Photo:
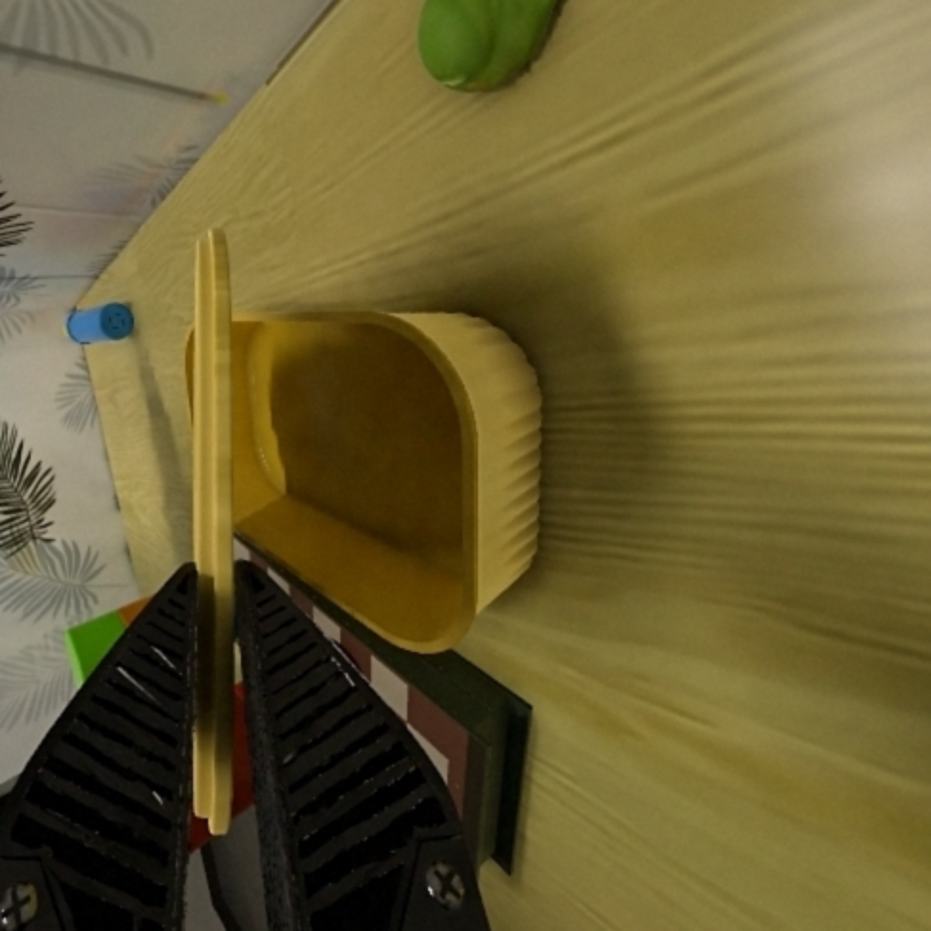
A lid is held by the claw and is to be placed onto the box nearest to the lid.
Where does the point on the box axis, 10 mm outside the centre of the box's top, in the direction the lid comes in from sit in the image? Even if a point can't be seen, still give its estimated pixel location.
[265, 453]

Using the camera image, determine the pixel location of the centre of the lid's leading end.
[210, 486]

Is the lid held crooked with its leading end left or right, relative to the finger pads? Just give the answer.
right

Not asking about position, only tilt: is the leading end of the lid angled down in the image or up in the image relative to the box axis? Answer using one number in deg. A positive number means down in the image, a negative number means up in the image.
17

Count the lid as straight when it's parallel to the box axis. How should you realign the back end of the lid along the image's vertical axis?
Tilt it down

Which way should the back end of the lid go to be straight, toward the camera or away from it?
Toward the camera, by 23°.

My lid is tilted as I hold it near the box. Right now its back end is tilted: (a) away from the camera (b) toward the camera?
a

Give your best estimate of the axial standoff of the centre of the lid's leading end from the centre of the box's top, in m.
0.0654

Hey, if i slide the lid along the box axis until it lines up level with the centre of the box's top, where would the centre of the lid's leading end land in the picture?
[316, 451]

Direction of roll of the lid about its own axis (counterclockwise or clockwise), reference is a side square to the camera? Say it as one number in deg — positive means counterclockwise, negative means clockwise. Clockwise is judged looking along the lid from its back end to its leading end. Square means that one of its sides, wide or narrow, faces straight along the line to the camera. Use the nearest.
-2

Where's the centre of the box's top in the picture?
[279, 449]

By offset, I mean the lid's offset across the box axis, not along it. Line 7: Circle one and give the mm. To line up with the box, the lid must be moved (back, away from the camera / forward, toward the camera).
Back, away from the camera, 33.3 mm

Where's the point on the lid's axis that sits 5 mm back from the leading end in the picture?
[200, 486]

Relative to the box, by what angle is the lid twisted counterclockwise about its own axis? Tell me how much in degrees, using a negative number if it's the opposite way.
19
